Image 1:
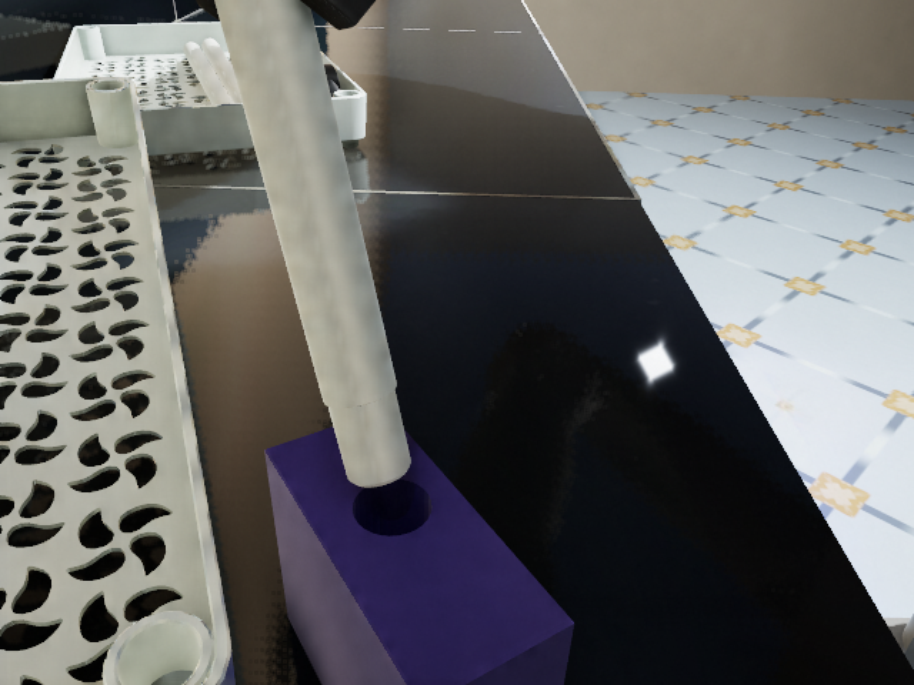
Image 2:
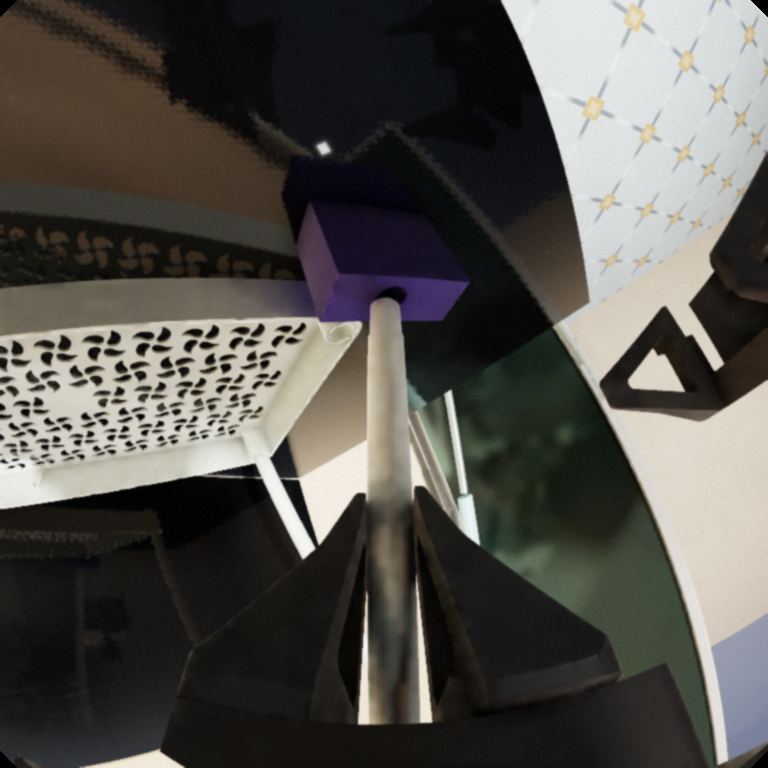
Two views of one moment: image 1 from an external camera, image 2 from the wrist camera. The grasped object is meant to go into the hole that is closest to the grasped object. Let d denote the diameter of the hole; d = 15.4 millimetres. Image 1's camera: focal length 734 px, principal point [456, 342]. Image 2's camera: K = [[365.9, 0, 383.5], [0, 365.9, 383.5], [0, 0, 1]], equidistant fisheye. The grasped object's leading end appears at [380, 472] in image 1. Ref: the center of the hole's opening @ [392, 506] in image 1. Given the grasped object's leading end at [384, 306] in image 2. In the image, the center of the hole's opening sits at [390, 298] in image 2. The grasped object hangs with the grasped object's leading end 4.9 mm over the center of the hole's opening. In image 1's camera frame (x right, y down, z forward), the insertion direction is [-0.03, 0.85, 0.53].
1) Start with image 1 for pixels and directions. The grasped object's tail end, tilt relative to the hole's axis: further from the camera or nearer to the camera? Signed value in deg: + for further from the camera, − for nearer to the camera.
15

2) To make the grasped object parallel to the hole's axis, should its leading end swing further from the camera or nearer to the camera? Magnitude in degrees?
further, 15°

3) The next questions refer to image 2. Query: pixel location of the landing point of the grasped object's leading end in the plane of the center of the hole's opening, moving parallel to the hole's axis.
[381, 298]

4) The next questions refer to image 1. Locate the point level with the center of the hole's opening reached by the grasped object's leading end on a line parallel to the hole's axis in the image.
[380, 491]

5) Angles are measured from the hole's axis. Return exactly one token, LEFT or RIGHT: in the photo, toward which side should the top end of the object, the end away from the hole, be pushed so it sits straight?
RIGHT

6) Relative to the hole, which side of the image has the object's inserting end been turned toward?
Right

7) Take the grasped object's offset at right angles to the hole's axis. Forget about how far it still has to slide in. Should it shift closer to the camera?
Yes

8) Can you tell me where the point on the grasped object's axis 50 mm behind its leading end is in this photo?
[317, 222]

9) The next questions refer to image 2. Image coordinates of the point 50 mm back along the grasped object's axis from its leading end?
[387, 411]

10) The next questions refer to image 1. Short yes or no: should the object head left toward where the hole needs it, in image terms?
No

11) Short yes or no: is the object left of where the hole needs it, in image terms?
Yes

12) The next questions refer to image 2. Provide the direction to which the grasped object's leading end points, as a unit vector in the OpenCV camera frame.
[-0.02, -0.86, 0.52]

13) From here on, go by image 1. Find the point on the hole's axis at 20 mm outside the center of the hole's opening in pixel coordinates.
[390, 425]

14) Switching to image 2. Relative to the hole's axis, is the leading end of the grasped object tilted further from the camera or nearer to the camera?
further

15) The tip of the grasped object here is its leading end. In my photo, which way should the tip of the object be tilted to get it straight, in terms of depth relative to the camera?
Toward the camera
